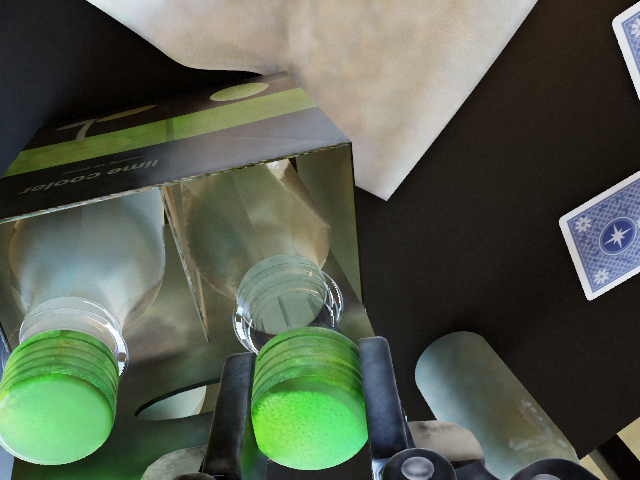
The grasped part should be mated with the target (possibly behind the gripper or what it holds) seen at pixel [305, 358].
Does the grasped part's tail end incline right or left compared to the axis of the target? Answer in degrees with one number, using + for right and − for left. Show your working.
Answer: Leading end at (310, 372)
10 mm back along its center line: (310, 402)
If it were straight, that would be at (319, 400)
The difference has a component of 9.7 px left
At about 4.71 px/mm, that's 9.7 / 4.71 = 2.1 mm
Its tail end leans asin(2.1 / 10) = 12° that way, so its leading end points right
So: -12
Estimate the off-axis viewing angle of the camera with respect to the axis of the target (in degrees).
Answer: 37°
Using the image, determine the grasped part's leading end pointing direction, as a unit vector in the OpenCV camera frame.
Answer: [-0.02, -0.44, 0.90]
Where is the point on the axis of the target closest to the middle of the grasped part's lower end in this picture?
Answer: (309, 371)
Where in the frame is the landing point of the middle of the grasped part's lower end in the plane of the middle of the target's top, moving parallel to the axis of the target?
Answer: (305, 359)
